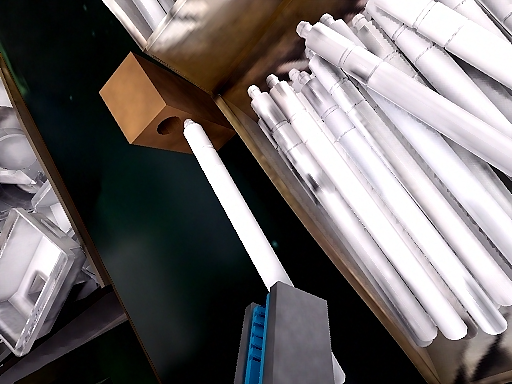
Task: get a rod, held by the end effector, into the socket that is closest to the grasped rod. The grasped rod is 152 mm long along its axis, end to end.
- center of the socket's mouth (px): (169, 125)
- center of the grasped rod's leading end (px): (188, 122)
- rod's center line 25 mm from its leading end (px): (203, 149)
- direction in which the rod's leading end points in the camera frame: [-0.46, -0.74, 0.48]
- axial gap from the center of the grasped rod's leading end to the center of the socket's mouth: 2 mm
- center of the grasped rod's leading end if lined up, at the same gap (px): (170, 128)
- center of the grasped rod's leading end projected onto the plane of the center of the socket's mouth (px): (186, 120)

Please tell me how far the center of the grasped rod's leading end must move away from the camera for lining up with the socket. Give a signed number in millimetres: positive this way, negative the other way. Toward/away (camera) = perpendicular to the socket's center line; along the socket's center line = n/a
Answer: -5

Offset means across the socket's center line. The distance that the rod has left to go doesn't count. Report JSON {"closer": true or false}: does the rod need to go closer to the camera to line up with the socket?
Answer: {"closer": true}

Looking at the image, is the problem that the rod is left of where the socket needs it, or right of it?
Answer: It's right of it.

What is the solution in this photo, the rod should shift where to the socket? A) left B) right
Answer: A

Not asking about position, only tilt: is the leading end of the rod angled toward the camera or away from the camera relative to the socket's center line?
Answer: away

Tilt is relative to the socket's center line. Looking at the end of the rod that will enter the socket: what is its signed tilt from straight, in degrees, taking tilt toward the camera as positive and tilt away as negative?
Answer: -16.0°

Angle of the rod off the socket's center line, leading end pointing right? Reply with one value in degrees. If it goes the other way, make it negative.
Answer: 3.9

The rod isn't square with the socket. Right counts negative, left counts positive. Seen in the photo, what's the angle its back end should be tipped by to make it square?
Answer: -3.9°
